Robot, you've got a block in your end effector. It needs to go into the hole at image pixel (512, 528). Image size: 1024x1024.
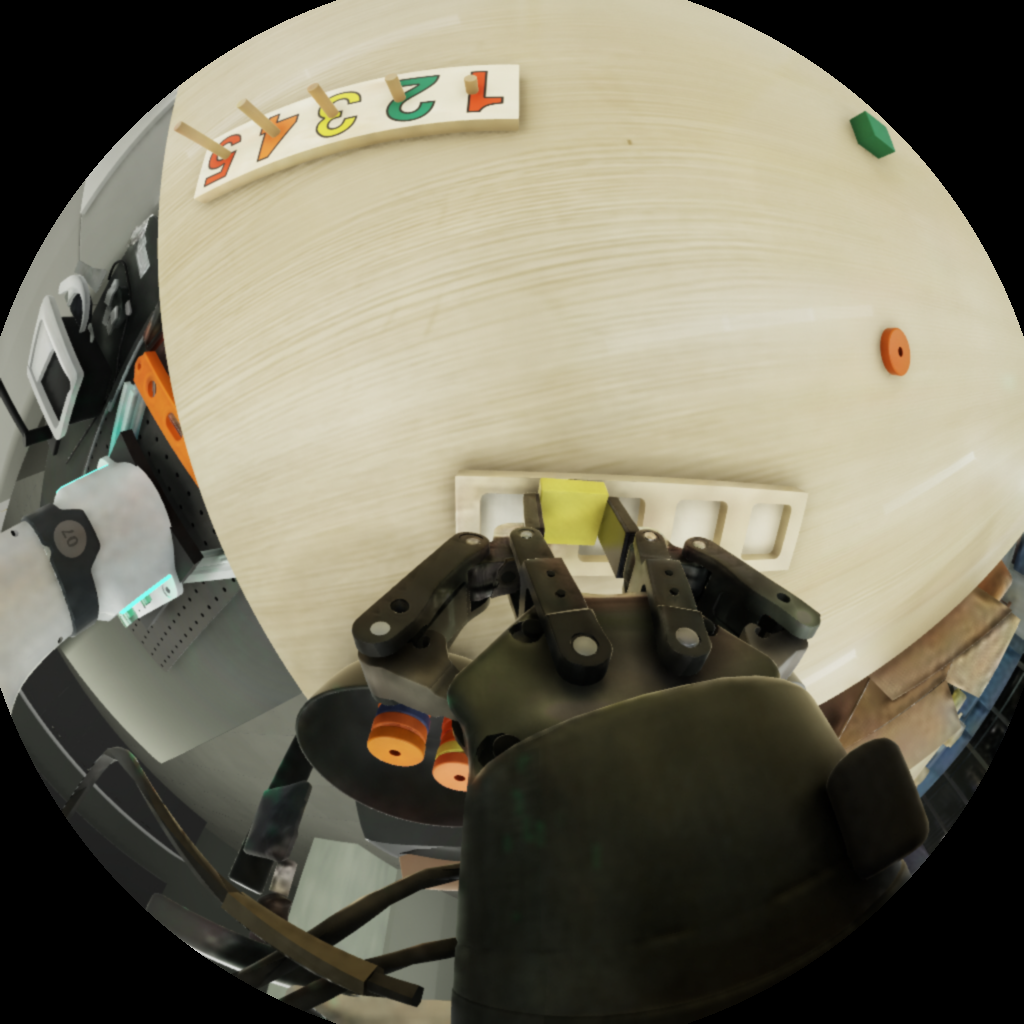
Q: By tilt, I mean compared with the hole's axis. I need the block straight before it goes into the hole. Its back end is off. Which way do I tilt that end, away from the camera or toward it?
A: Toward the camera.

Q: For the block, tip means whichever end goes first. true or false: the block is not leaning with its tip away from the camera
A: true

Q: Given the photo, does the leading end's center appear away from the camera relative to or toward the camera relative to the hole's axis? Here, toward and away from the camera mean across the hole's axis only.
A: toward

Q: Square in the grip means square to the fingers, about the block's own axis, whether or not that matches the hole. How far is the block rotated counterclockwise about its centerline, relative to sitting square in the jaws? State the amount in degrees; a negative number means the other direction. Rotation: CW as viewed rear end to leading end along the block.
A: -2

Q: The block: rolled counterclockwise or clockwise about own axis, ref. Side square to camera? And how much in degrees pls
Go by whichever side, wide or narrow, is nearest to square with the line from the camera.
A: 19° clockwise

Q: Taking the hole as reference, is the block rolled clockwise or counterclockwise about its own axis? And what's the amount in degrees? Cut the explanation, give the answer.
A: 2° clockwise

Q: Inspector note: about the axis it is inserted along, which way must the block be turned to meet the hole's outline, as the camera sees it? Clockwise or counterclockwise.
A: counterclockwise

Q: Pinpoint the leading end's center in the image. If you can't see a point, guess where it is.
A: (567, 506)

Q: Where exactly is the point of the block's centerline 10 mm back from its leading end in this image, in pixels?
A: (570, 519)

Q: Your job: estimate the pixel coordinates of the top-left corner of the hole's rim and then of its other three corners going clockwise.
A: (479, 492), (548, 495), (543, 561), (479, 559)

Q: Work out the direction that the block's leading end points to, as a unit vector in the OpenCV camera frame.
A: [-0.01, -0.61, 0.79]

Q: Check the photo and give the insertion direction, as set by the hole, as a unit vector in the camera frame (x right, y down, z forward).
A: [0.00, -0.32, 0.95]

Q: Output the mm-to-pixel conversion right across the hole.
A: 2.0

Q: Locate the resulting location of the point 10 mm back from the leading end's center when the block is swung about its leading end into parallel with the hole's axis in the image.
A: (570, 512)

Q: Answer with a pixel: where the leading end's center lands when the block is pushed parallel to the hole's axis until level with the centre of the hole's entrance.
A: (565, 501)
